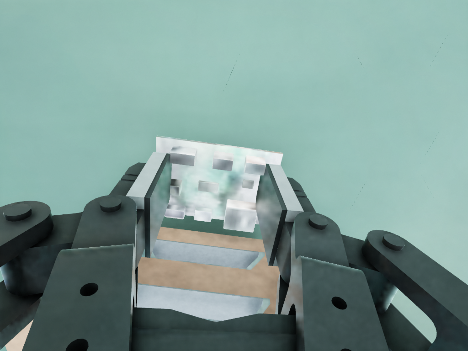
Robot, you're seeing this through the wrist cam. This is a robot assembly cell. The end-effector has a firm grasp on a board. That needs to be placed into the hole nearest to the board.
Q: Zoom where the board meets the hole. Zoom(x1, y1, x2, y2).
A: zoom(90, 110, 310, 330)
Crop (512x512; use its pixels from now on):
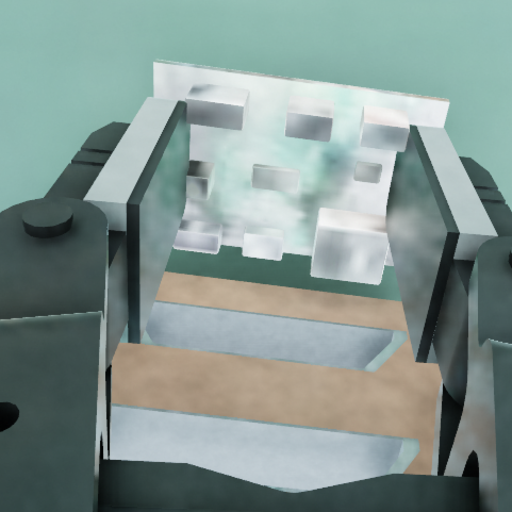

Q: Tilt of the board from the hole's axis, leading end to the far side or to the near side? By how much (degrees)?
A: 3.1° to the far side

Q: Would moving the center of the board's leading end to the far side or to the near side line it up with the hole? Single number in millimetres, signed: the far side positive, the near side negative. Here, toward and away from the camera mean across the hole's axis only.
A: -3.6

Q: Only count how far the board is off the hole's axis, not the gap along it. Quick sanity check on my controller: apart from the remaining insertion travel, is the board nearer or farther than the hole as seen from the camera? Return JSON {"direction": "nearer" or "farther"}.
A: {"direction": "farther"}

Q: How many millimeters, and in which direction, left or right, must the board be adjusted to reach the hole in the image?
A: 2.2 mm, left

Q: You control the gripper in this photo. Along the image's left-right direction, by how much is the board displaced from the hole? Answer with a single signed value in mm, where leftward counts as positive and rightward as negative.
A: -2.2 mm

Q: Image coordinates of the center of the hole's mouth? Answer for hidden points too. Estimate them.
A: (261, 334)

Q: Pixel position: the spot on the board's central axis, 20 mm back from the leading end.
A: (291, 178)

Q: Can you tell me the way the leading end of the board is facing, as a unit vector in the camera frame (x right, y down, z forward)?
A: [-0.13, 0.86, 0.50]

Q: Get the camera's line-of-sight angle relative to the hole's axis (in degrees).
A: 46.7

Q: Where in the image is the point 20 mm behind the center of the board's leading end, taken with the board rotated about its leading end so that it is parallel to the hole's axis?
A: (292, 175)
